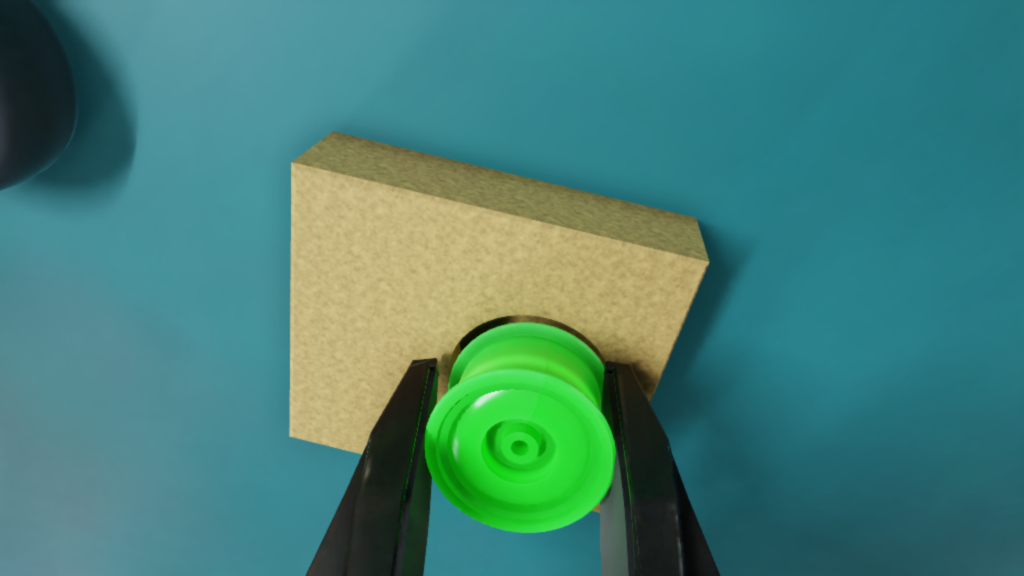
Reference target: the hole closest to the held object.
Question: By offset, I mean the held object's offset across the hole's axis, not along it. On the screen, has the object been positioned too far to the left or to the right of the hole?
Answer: It has been positioned too far to the right.
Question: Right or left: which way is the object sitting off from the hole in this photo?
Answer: right
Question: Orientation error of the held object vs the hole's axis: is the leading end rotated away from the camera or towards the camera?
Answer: away
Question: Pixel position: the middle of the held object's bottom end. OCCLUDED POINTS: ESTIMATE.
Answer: [529, 396]
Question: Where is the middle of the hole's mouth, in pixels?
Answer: [528, 384]
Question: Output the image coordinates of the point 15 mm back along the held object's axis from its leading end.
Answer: [521, 438]
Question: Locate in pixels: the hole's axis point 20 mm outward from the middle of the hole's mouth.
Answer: [516, 453]
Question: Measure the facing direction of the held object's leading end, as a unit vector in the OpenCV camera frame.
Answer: [0.13, -0.35, 0.93]
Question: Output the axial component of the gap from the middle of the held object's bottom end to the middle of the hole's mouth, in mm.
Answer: 3.6
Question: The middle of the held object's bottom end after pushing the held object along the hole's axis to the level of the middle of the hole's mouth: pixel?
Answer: [531, 385]
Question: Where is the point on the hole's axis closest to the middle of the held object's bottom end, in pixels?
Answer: [526, 395]
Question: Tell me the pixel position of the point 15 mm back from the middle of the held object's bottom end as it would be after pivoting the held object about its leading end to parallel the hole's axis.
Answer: [520, 449]
